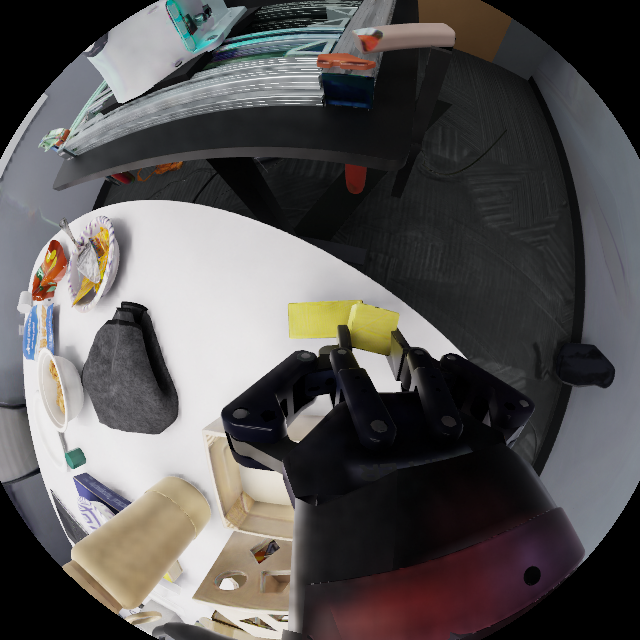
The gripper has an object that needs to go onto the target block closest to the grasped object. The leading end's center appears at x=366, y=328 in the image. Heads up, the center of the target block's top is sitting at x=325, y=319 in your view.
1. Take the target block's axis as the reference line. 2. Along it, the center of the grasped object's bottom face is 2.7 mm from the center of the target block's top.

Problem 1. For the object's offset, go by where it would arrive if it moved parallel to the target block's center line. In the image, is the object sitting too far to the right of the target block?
Yes

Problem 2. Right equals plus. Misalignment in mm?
32 mm

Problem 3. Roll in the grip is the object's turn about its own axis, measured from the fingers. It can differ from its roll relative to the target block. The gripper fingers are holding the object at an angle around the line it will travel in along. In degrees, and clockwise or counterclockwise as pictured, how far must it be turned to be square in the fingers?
11.9 degrees, counterclockwise

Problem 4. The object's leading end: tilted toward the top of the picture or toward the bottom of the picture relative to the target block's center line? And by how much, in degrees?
0.9° up

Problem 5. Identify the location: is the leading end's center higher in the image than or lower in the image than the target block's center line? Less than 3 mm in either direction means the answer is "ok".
Lower

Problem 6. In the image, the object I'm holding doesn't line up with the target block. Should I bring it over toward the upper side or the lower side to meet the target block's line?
upper

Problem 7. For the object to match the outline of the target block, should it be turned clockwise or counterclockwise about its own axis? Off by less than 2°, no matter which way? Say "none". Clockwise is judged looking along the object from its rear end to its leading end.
Counterclockwise

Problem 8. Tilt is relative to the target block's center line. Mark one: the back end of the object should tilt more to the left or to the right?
left

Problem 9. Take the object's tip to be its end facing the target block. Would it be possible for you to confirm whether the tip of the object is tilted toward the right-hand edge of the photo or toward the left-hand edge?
It is tilted toward the left-hand edge.

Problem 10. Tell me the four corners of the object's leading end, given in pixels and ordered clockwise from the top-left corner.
x=352, y=304, x=389, y=314, x=380, y=352, x=342, y=342

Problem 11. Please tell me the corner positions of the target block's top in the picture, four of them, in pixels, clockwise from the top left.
x=287, y=302, x=363, y=299, x=364, y=336, x=288, y=339

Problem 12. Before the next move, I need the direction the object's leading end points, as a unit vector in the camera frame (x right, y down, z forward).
[0.01, 0.01, 1.00]

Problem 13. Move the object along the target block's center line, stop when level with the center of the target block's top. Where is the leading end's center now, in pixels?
x=366, y=328

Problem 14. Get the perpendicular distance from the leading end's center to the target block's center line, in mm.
32
